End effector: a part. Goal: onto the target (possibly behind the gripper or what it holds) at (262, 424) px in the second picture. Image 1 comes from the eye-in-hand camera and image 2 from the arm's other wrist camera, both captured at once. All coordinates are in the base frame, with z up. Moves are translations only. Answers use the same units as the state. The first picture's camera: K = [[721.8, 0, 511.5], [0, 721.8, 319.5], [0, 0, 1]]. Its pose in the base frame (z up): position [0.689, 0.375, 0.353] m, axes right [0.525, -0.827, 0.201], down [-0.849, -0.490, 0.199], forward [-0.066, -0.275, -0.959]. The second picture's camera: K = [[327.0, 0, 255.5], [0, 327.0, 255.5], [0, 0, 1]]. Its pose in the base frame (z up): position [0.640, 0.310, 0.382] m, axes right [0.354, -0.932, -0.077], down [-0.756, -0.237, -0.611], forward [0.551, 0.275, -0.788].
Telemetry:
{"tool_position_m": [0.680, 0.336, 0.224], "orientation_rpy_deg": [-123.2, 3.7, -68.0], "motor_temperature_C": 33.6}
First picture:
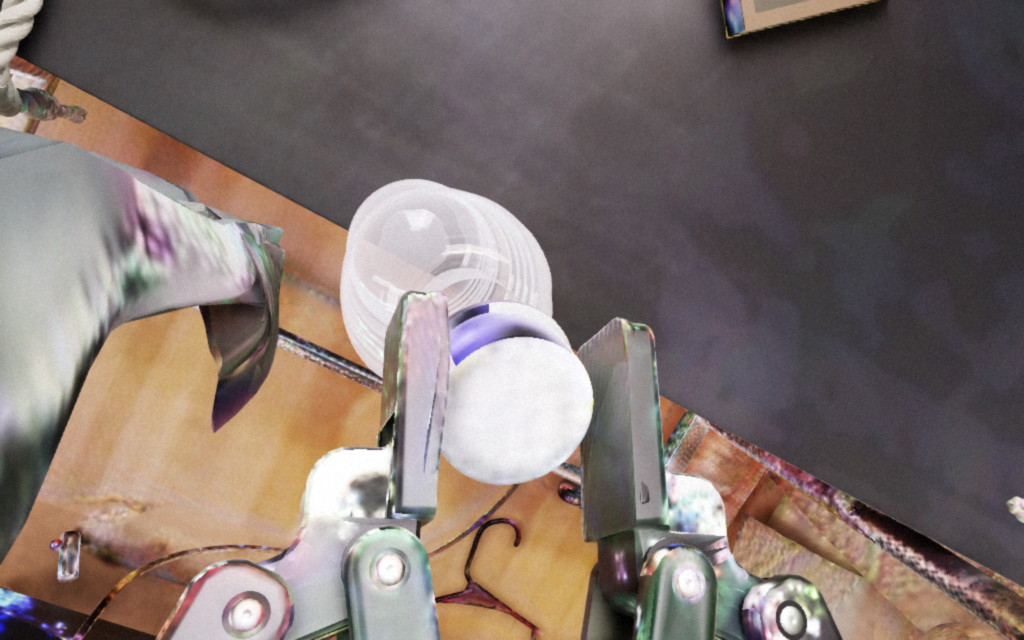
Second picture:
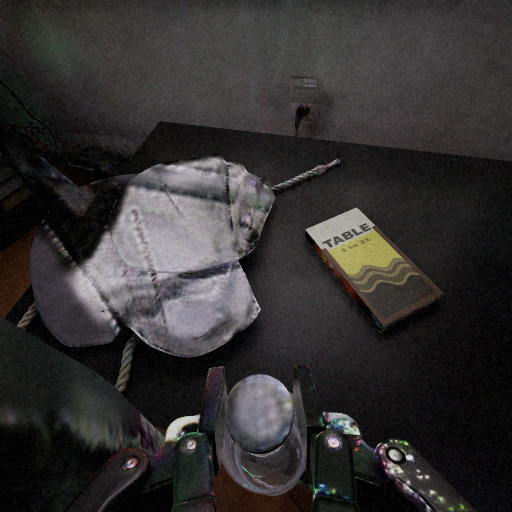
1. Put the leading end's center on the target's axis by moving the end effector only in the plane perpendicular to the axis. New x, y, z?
[0.683, 0.338, 0.224]
